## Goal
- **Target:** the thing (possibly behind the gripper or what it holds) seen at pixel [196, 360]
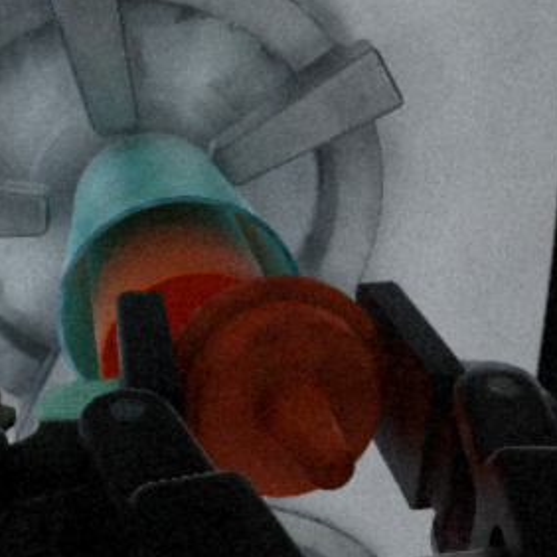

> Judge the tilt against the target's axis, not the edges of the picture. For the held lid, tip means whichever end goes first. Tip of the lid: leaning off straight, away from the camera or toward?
Away

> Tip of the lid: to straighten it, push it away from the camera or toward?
Toward

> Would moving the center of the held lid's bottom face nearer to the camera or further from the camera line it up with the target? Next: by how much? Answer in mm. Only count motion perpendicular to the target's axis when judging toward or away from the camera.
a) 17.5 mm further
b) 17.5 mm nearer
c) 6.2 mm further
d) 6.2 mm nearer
c

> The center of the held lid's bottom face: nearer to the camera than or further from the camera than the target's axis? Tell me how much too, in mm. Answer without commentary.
Nearer, 6.2 mm

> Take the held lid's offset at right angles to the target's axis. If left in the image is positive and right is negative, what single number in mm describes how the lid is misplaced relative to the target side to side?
-10.8 mm

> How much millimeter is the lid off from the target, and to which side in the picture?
10.8 mm to the right

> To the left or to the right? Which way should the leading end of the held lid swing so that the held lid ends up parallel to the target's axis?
Right
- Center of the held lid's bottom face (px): (273, 385)
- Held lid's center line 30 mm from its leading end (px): (333, 470)
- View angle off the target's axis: 28.2°
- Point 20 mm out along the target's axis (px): (211, 416)
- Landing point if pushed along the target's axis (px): (244, 311)
